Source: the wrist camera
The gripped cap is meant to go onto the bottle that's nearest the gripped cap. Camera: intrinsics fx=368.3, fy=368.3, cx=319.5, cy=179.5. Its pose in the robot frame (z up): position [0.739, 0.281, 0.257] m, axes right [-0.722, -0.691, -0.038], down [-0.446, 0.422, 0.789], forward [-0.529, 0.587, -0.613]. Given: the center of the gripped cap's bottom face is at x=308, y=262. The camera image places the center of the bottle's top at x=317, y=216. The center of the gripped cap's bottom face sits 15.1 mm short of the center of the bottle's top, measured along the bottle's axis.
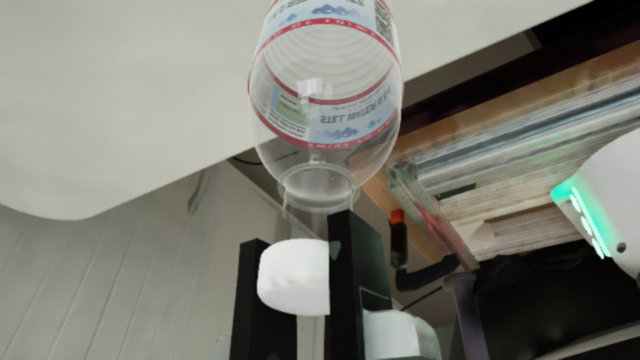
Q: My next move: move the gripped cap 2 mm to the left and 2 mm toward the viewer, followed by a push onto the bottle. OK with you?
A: Not yet. That move goes the wrong way. Shift the gripped cap 2 mm to the right and 2 mm toward the viewer. Then slide it straight on.

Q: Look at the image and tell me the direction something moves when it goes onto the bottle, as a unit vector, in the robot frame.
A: [0.00, 0.00, -1.00]

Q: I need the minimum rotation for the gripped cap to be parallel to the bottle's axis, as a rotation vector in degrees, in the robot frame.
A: [-1, -1, 0]

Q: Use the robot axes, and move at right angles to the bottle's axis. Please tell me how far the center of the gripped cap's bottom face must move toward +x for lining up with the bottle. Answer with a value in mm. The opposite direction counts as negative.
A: 0

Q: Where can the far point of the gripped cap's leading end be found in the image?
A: x=307, y=281

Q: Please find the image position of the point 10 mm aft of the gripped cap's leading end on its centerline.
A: x=306, y=294

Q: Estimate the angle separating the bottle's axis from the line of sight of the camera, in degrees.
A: 58 deg

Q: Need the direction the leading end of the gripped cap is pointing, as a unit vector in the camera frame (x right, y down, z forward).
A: [0.05, -0.77, 0.63]

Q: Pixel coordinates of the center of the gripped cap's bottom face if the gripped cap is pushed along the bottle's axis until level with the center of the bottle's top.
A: x=311, y=218

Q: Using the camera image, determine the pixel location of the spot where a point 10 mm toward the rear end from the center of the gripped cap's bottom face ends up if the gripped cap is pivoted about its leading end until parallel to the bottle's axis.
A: x=306, y=295
